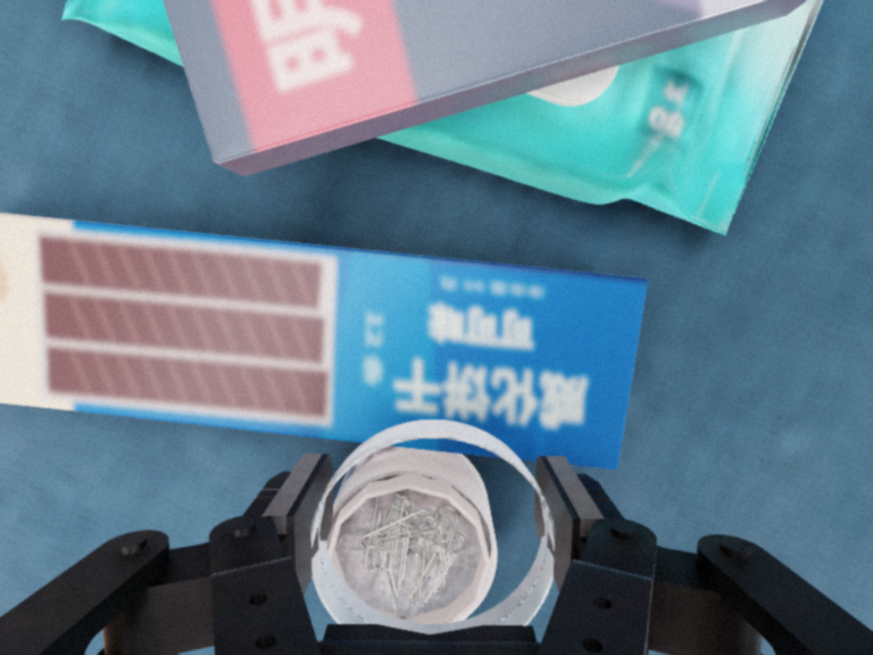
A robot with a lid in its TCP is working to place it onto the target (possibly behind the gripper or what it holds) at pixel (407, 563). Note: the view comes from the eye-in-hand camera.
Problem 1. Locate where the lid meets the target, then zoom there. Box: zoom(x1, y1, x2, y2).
zoom(170, 135, 690, 655)
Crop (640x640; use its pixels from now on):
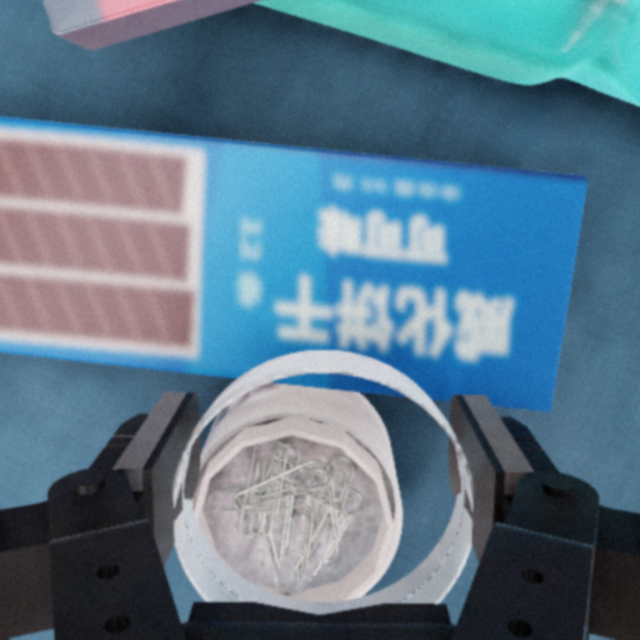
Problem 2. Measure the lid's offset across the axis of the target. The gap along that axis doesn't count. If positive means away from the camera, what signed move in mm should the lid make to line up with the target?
+25.0 mm
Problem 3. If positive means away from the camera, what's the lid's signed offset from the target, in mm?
-25.0 mm
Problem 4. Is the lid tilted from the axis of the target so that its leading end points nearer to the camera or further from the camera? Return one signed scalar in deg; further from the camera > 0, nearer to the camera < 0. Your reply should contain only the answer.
-2
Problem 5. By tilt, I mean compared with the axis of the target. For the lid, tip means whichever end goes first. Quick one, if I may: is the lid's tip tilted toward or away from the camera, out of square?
Toward
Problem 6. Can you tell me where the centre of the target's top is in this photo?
(292, 527)
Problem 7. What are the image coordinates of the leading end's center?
(323, 479)
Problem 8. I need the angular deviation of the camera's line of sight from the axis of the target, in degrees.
31
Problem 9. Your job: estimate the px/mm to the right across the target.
4.0
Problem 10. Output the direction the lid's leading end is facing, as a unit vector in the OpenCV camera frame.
[0.00, -0.16, 0.99]
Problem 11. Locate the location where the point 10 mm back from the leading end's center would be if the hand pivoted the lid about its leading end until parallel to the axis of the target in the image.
(323, 504)
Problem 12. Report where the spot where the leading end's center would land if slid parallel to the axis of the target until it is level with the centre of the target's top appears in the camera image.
(324, 433)
